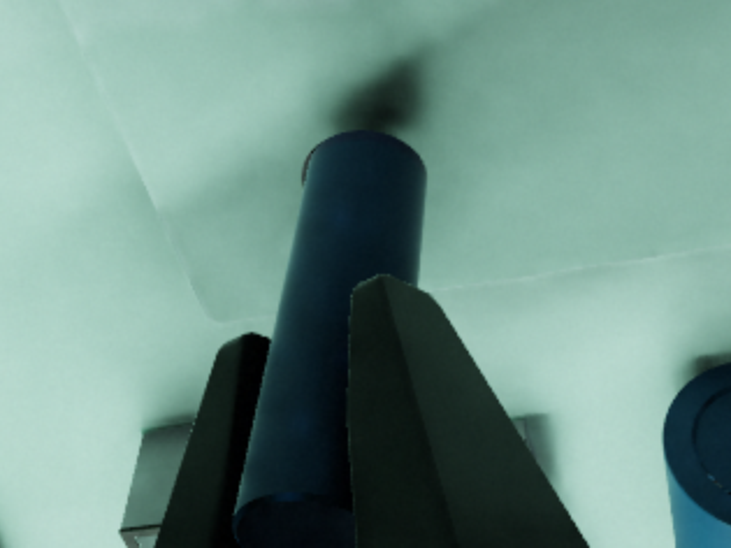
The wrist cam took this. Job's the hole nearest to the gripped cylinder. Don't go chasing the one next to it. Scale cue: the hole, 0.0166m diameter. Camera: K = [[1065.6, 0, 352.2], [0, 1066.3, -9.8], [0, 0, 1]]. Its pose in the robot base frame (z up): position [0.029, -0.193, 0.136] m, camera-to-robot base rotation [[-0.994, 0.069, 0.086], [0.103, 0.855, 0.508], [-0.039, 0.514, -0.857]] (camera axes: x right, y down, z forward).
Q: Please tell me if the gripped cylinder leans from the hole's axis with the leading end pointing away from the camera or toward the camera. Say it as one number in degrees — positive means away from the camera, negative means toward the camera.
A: -5

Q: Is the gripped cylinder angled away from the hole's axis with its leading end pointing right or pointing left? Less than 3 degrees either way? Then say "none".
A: right

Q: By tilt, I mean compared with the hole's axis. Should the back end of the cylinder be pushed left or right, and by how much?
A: Right, 4°

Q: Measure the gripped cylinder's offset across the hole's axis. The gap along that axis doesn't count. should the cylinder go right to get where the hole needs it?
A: no

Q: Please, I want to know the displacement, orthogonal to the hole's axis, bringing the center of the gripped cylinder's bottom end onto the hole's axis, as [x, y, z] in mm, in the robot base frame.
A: [1.8, 7.4, 0.0]

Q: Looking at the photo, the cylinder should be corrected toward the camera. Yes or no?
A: No

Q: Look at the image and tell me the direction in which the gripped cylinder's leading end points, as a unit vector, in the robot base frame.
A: [-0.09, -0.07, -0.99]

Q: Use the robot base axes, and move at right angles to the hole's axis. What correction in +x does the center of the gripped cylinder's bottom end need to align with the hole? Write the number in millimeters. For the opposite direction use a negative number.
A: +1.8
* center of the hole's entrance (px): (361, 179)
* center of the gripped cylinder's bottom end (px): (368, 171)
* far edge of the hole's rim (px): (359, 223)
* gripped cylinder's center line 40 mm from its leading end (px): (326, 454)
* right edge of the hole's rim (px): (421, 181)
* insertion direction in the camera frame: [0.04, -0.51, 0.86]
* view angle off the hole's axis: 41 degrees
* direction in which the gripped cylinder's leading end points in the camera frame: [0.12, -0.58, 0.81]
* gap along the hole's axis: 7.2 mm
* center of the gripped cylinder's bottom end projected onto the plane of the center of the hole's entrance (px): (369, 137)
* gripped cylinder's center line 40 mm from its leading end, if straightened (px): (357, 436)
